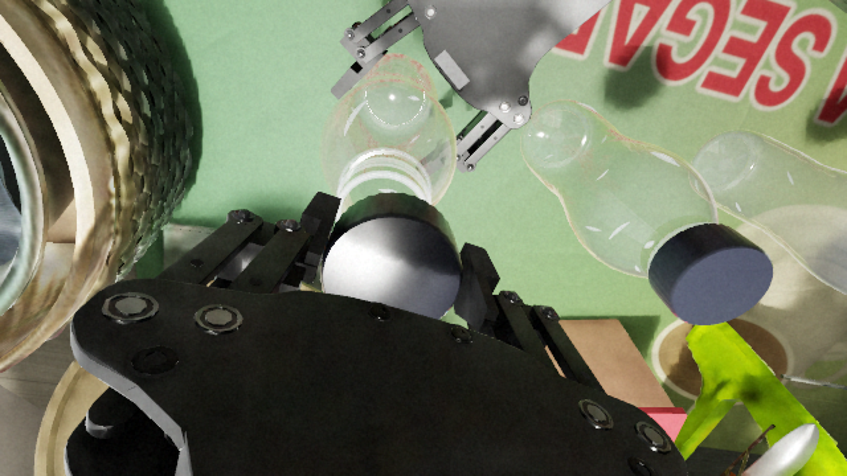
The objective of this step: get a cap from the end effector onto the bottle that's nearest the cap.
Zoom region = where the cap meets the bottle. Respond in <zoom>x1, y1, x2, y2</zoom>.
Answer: <zoom>290, 120, 530, 360</zoom>
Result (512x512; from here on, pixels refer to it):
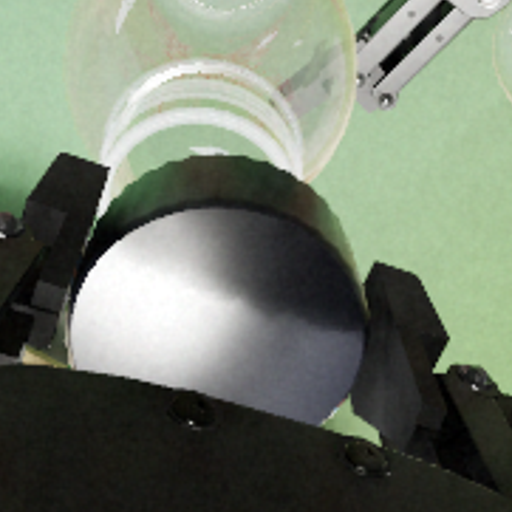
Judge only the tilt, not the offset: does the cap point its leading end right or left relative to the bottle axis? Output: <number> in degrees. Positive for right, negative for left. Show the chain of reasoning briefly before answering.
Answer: Leading end at [220, 282]
10 mm back along its center line: [219, 314]
If it were straight, that would be at [218, 320]
The difference has a component of 0.7 px right
At about 7.21 px/mm, that's 0.7 / 7.21 = 0.1 mm
Its back end leans asin(0.1 / 10) = 1° that way, so its leading end points left
Answer: -1
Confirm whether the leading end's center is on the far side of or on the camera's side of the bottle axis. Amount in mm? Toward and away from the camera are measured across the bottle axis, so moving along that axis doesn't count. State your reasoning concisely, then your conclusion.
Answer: Leading end at [220, 282], bottle at [198, 207]
Gap along the axis ≈ 16.5 mm
Pushed straight on, it lands at [222, 229]
Its miss has a component of 19.7 px away from the camera
Scale that way ≈ 5.39 px/mm
Offset = 19.7 / 5.39 = 3.7 mm
Answer: Far side, 3.7 mm
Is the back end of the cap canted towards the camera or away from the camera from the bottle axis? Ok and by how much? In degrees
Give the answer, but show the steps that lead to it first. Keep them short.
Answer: Leading end at [220, 282]
10 mm back along its center line: [219, 314]
If it were straight, that would be at [218, 320]
The difference has a component of 5.7 px towards the camera
At about 5.97 px/mm, that's 5.7 / 5.97 = 1.0 mm
Its back end leans asin(1.0 / 10) = 6° that way, so its leading end points away from the camera
Answer: Towards, 6°
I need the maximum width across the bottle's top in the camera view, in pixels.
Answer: 207 px
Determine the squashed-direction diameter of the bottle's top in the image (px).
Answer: 181 px
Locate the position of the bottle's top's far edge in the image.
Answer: [193, 294]
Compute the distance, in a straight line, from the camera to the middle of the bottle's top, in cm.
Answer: 14.5 cm
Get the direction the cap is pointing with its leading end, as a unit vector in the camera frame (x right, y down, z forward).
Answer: [-0.06, -0.42, 0.91]
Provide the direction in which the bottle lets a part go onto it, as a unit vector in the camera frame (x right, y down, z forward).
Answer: [-0.04, -0.50, 0.87]
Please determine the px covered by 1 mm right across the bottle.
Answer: 6.2
